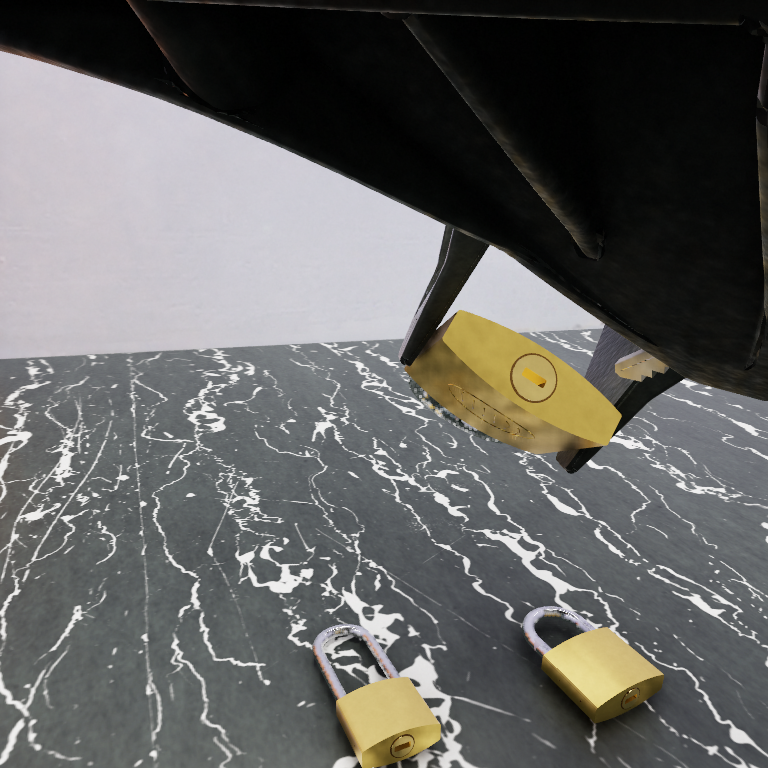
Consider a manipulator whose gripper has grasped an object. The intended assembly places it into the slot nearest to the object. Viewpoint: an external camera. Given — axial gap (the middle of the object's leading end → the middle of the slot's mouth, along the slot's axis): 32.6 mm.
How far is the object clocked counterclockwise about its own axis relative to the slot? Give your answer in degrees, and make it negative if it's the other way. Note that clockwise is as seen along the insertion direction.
-11

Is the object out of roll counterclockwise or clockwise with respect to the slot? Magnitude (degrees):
clockwise, 11°

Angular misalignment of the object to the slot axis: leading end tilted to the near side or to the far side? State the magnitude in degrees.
far side, 1°

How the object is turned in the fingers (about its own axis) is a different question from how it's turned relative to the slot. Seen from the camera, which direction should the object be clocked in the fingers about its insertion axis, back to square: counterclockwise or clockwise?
counterclockwise

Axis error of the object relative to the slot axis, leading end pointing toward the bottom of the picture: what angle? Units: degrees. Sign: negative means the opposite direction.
2
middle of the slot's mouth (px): (534, 377)
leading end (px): (619, 370)
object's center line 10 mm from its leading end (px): (650, 359)
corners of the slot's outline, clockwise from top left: (525, 366), (547, 380), (543, 389), (521, 375)
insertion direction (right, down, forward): [-0.21, 0.15, 0.97]
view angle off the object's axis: 32°
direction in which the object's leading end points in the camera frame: [-0.17, 0.18, 0.97]
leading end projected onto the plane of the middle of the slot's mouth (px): (542, 394)
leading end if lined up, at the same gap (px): (609, 349)
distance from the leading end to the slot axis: 4.5 mm
